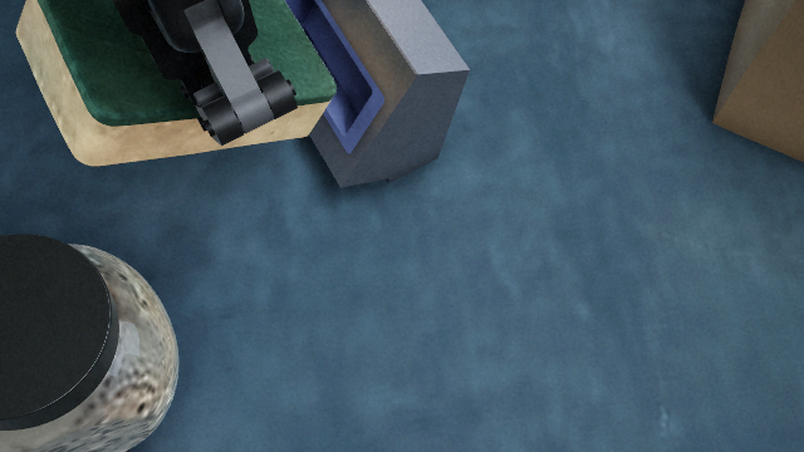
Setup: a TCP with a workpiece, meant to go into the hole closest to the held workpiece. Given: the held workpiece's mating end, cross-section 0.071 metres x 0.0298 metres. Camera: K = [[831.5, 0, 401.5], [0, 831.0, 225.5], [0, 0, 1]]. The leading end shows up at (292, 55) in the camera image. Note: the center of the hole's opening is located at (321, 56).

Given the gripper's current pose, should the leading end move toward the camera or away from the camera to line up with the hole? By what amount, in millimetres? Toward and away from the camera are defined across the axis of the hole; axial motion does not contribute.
Away, 5.3 mm
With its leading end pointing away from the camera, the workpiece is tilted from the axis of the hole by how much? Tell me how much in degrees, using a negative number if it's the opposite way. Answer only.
2.8
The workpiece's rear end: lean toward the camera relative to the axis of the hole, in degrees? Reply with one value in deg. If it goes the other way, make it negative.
2.8
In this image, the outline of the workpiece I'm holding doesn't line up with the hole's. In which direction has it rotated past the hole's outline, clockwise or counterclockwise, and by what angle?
Clockwise, 1.6°.
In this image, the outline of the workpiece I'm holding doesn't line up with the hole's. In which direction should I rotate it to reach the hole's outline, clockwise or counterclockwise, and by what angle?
Counterclockwise, 1.6°.
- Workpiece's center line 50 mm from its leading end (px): (196, 60)
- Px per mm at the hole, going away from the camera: 1.3
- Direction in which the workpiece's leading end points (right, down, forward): [0.71, -0.18, 0.68]
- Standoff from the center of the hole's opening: 20.0 mm
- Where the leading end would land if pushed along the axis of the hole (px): (328, 53)
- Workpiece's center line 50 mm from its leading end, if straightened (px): (193, 61)
